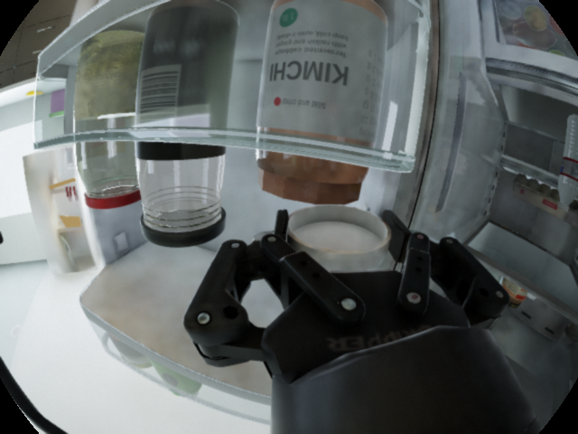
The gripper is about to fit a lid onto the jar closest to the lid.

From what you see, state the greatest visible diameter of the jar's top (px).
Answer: 101 px
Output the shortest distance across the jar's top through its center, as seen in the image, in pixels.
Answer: 26 px
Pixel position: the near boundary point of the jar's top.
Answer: (301, 202)
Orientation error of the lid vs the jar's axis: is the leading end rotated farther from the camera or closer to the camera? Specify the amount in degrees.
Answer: closer, 3.1°
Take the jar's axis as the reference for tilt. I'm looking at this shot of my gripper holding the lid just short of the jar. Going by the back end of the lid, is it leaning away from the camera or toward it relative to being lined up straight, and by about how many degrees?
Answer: Away from the camera, 3.1°
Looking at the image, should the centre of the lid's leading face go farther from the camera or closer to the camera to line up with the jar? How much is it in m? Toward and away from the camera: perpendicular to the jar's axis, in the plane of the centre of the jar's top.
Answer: Can't tell exactly from this view: somewhere between 0.0070 m closer and 0.0040 m farther. I'd look again from closer, or from another side.
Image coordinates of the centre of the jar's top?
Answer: (308, 187)
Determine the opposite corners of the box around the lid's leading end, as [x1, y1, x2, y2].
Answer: [284, 204, 391, 253]
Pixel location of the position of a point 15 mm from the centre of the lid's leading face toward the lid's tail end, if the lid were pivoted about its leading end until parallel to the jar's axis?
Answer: (334, 243)
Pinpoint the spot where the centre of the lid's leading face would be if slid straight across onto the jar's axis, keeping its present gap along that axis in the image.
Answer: (304, 217)
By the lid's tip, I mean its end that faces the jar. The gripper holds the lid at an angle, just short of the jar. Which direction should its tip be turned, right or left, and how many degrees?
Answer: Right, 5.8 degrees
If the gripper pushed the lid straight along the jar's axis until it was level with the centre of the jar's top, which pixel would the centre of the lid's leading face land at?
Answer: (344, 193)
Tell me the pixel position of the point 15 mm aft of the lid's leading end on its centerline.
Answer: (336, 242)
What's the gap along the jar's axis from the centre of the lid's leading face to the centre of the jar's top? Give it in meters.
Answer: 0.0215 m
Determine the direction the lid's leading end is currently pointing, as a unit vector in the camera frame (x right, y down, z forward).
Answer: [0.00, -0.91, -0.41]
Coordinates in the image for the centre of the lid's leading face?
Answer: (338, 223)
